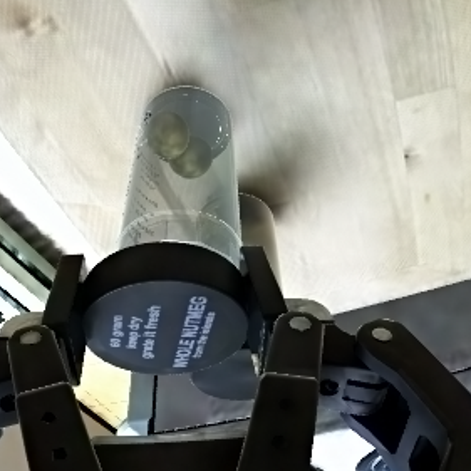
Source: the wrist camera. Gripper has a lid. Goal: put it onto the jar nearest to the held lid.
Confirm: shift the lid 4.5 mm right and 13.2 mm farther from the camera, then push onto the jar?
No. Swing the lid's back end 4 degrees left, pivoting on its leading end. Then make that move, and guide it straight on.
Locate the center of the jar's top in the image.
[178, 284]
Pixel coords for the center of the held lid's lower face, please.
[164, 297]
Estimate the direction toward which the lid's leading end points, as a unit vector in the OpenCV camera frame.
[-0.03, -0.76, 0.65]
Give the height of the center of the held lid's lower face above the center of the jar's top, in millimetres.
16.4 mm
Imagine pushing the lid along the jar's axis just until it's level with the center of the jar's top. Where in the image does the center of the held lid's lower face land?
[166, 258]
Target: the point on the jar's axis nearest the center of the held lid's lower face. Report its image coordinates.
[177, 323]
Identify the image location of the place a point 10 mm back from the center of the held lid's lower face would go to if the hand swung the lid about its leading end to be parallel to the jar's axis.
[163, 324]
